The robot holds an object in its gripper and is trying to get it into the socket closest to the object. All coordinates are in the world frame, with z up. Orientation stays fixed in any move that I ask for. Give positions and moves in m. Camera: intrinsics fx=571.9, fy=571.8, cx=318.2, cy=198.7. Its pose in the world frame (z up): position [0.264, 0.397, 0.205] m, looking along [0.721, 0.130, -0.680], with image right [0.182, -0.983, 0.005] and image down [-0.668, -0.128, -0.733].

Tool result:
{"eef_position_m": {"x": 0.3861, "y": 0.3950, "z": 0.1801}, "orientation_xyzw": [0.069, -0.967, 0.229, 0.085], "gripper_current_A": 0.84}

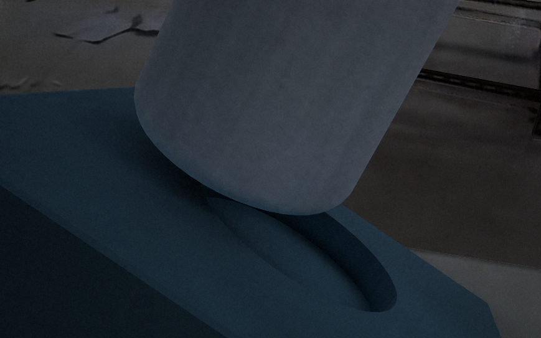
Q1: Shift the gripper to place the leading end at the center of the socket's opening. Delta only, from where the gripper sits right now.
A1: {"x": -0.0070, "y": -0.0156, "z": -0.0208}

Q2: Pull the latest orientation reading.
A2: [0.069, -0.967, 0.229, 0.085]
